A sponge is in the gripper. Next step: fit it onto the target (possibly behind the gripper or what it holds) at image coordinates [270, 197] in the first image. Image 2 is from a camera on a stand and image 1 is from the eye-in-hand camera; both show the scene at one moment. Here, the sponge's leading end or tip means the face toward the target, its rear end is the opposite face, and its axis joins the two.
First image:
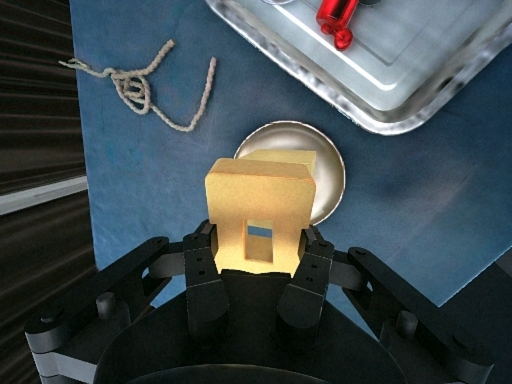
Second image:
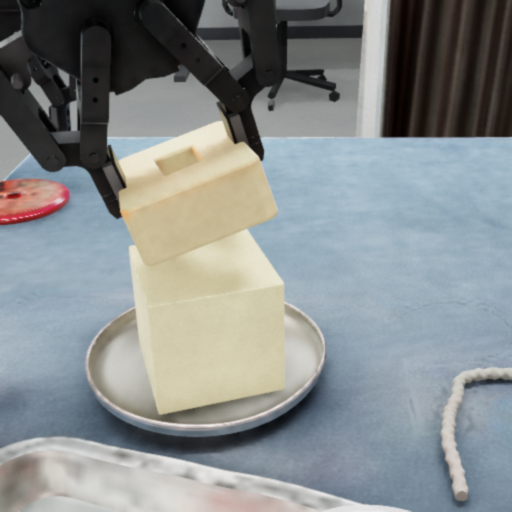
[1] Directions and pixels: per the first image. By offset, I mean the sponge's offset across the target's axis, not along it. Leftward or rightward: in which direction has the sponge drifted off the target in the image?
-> Leftward
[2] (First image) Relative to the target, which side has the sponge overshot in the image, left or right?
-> Left
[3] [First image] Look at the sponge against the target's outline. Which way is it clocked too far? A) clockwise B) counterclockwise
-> A
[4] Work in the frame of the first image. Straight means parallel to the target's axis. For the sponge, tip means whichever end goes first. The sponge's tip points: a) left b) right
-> a
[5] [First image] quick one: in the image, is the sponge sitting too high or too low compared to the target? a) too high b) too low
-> b
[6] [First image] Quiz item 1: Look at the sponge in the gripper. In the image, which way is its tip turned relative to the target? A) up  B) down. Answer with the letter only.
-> A
